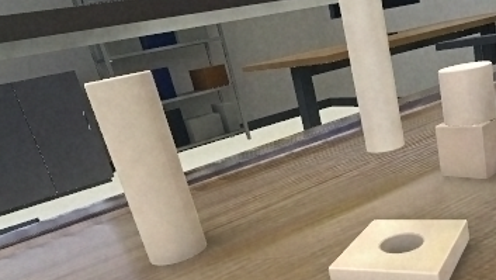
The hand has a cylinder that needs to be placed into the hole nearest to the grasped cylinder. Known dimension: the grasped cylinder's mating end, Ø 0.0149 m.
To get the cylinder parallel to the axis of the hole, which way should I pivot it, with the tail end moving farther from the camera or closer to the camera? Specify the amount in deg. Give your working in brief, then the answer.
If it were straight, the cylinder would be seen about 76° from end-on
It's seen about 77° from end-on
Its tail end leans 77 - 76 = 1° farther from the camera, so its leading end points closer to the camera
Final answer: closer, 1°
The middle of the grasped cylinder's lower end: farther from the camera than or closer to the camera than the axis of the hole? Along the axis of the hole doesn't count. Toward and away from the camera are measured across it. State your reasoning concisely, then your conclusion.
Leading end at (385, 147), hole at (401, 242)
Gap along the axis ≈ 35.9 mm
Pushed straight in, it lands at (399, 231)
Its miss has a component of 11.5 px farther from the camera
Scale that way ≈ 1.01 px/mm
Offset = 11.5 / 1.01 = 11.4 mm
Final answer: farther
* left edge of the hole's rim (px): (379, 246)
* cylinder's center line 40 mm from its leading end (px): (366, 40)
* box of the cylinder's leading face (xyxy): [367, 142, 404, 153]
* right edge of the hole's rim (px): (423, 239)
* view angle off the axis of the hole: 65°
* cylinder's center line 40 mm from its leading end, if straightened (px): (367, 40)
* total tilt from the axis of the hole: 1°
